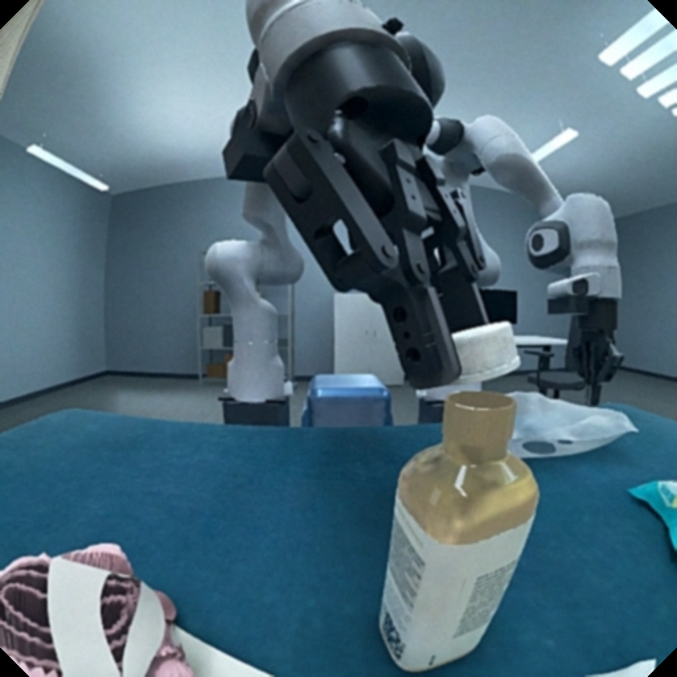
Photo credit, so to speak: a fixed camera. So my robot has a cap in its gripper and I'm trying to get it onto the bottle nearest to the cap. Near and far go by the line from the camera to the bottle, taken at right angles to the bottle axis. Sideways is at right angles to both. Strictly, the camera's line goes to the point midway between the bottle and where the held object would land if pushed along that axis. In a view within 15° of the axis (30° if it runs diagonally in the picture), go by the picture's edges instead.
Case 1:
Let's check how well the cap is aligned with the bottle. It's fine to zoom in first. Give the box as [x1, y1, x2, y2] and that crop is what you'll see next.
[420, 310, 560, 450]
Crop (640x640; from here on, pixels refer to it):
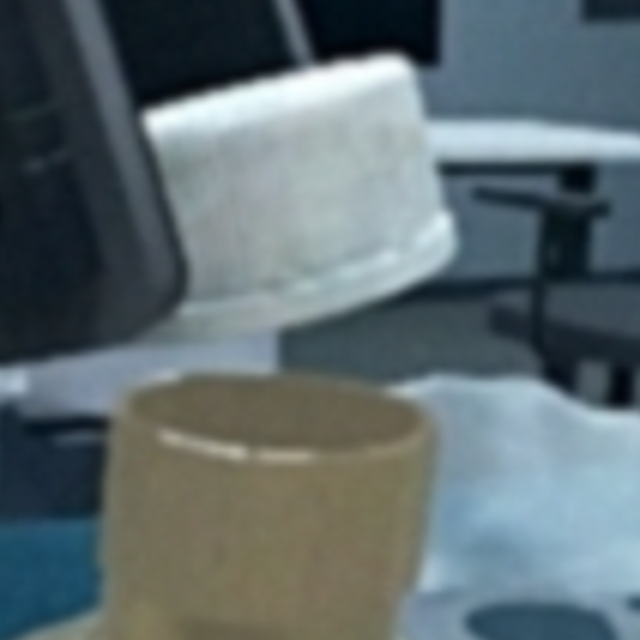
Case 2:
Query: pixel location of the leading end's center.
(269, 288)
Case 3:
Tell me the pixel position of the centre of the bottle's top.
(275, 410)
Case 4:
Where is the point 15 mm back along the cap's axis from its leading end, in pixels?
(235, 137)
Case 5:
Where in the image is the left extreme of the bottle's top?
(110, 397)
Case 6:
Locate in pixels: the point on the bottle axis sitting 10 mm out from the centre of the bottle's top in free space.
(283, 305)
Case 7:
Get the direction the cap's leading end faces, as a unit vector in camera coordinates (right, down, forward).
[0.25, 0.97, -0.02]
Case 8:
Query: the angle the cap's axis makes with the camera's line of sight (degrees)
79°
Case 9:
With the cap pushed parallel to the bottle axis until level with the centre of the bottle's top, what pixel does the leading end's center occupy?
(260, 395)
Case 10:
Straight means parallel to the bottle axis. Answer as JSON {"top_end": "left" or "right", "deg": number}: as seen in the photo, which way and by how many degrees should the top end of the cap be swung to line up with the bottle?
{"top_end": "right", "deg": 16}
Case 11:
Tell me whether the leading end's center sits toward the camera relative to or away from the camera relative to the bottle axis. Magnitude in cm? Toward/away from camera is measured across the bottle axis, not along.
Hard to tell from this view: somewhere between 0.3 cm toward and 0.7 cm away. I'd look again from closer, or from another side.
